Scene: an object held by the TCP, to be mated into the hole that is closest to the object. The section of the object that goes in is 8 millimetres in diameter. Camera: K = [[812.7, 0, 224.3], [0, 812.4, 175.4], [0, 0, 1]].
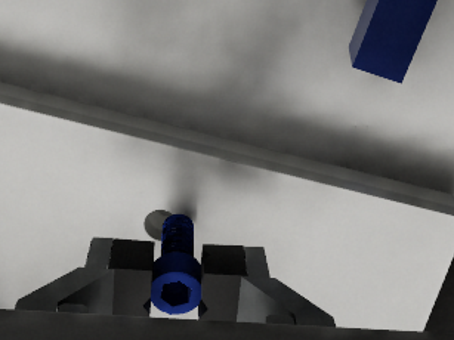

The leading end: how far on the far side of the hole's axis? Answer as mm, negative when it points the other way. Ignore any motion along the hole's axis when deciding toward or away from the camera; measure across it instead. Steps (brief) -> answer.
Leading end at (178, 225), hole at (161, 225)
Gap along the axis ≈ 2.5 mm
Pushed straight in, it lands at (179, 221)
Its miss has a component of 9.6 px toward the camera
Scale that way ≈ 3.35 px/mm
Offset = 9.6 / 3.35 = 2.9 mm
So: -2.9

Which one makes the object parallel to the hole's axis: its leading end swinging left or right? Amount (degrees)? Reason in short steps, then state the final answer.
Leading end at (178, 225)
20 mm back along its center line: (176, 272)
If it were straight, that would be at (166, 264)
The difference has a component of 12.3 px right
At about 4.23 px/mm, that's 12.3 / 4.23 = 2.9 mm
Its tail end leans asin(2.9 / 20) = 8° that way, so its leading end points left
So: Right, 8°

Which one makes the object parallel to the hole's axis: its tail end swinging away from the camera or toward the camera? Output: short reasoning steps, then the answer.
If it were straight, the object would be seen about 29° from end-on
It's seen about 33° from end-on
Its tail end leans 33 - 29 = 4° away from the camera, so its leading end points toward the camera
So: Toward

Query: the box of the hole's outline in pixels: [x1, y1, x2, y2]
[144, 210, 178, 240]

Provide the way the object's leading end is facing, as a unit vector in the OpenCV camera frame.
[-0.03, -0.50, 0.87]

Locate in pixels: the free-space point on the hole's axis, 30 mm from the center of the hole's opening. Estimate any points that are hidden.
(140, 286)

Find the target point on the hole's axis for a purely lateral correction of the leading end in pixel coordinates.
(159, 229)
